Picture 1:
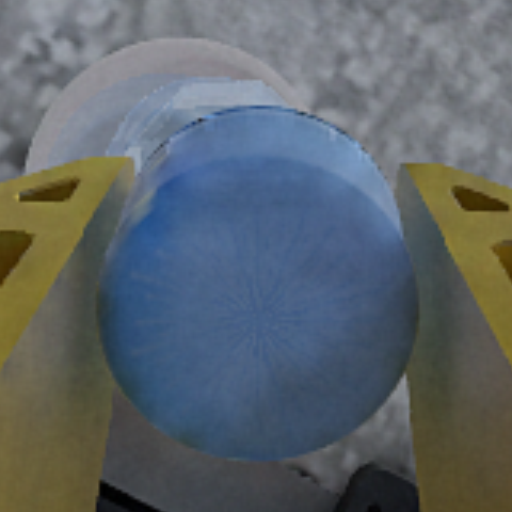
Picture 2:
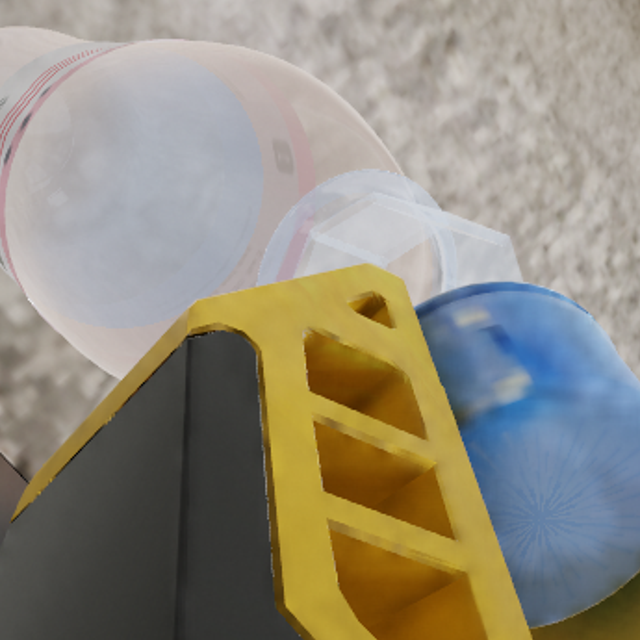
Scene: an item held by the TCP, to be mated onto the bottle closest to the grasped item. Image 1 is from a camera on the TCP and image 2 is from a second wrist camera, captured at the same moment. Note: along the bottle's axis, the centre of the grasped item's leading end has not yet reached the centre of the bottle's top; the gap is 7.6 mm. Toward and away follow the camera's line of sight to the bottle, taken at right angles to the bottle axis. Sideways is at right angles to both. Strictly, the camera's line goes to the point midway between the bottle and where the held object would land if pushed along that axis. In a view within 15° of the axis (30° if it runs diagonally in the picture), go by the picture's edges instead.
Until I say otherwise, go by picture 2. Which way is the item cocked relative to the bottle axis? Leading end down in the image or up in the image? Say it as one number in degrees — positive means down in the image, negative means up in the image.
-21
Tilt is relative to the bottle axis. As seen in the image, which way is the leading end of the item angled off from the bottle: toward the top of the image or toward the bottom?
top
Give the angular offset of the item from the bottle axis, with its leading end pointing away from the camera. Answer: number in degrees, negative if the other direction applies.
+12
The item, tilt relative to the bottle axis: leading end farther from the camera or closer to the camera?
Farther
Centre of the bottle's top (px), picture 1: [232, 179]
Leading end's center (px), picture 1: [260, 237]
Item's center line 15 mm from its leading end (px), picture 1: [258, 300]
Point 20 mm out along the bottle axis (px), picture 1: [266, 175]
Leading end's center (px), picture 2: [478, 404]
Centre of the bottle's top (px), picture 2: [446, 325]
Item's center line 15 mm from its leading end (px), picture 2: [525, 491]
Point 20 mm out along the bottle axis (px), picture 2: [569, 378]
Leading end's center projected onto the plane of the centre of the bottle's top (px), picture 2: [436, 382]
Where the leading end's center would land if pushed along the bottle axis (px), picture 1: [248, 234]
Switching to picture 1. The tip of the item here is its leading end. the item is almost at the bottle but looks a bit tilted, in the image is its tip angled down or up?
its tip is angled up.
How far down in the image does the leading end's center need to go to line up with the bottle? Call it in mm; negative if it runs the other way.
-7
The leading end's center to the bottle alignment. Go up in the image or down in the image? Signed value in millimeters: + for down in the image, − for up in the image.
-7
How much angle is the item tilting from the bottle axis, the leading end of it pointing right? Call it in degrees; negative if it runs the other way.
+12
